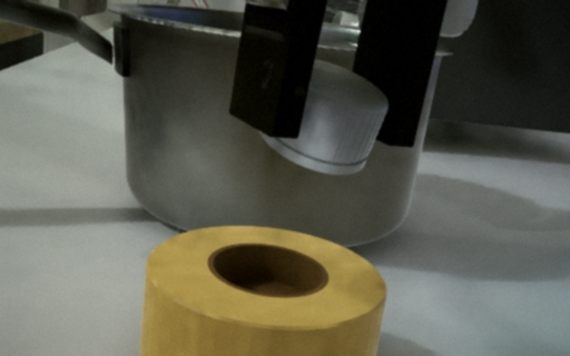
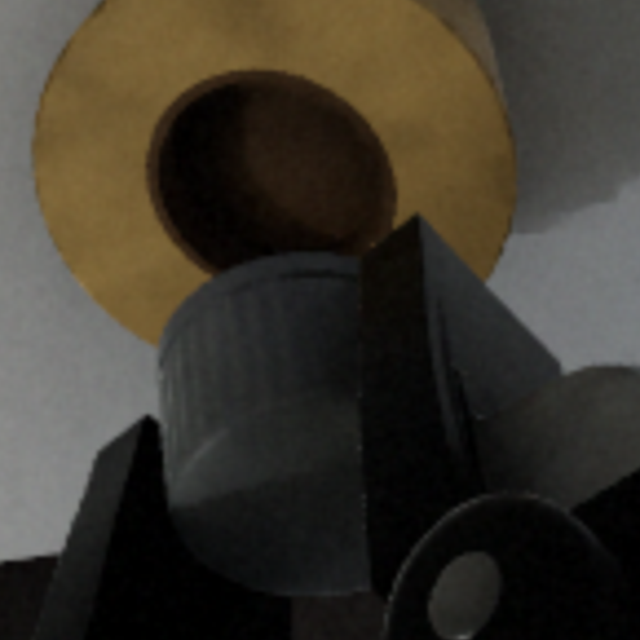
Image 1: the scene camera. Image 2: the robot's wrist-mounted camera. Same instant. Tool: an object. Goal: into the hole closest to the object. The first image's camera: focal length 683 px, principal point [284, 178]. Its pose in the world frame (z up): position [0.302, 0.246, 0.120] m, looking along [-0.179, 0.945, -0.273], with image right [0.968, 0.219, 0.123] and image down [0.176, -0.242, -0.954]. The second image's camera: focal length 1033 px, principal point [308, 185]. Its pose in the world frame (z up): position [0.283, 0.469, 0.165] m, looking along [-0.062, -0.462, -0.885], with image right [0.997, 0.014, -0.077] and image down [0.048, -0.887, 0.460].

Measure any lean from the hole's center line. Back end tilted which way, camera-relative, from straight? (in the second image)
Away from the camera.
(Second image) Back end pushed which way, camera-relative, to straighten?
Toward the camera.
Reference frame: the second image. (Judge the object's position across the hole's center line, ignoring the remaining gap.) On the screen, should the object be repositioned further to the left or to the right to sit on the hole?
It should be repositioned further to the left.
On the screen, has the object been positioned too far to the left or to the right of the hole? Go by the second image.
It has been positioned too far to the right.
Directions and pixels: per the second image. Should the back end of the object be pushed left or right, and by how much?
Left, 15°
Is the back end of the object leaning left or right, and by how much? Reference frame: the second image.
Right, 15°
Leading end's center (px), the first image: [311, 141]
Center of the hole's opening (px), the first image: [268, 268]
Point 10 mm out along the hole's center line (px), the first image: [272, 232]
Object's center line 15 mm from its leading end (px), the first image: [332, 86]
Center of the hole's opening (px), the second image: [271, 190]
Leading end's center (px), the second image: [301, 362]
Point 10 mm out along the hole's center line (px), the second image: [261, 229]
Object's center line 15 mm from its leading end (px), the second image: [327, 492]
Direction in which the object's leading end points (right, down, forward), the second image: [-0.16, -0.61, 0.78]
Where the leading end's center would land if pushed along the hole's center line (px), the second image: [324, 193]
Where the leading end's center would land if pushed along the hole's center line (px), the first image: [293, 273]
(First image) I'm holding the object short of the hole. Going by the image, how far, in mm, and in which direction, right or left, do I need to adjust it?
6.7 mm, left
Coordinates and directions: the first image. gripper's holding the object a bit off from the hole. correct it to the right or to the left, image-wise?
to the left
